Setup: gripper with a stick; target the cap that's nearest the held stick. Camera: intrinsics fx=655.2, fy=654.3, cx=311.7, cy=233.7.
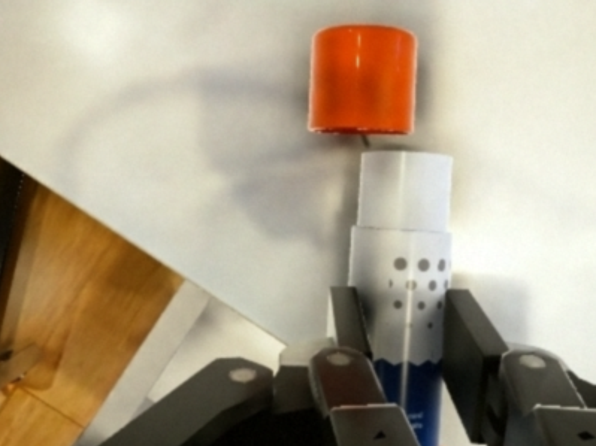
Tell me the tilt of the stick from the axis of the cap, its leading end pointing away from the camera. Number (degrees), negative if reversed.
4

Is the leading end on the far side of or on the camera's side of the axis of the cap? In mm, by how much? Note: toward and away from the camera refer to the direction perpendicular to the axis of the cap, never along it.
Hard to tell from this view: probably between 5.0 mm to the camera's side and 19.0 mm to the far side. A closer look or another angle would help.

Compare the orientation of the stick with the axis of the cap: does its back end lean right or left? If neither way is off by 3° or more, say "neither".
neither

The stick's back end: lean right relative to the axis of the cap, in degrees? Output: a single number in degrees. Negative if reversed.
-1

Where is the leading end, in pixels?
x=406, y=155

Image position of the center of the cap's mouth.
x=360, y=131

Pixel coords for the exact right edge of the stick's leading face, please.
x=451, y=158

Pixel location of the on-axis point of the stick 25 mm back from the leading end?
x=400, y=250

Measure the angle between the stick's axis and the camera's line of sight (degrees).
85

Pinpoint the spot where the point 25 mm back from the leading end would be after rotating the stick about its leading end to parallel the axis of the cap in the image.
x=401, y=250

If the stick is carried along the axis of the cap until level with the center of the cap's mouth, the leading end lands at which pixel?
x=407, y=134
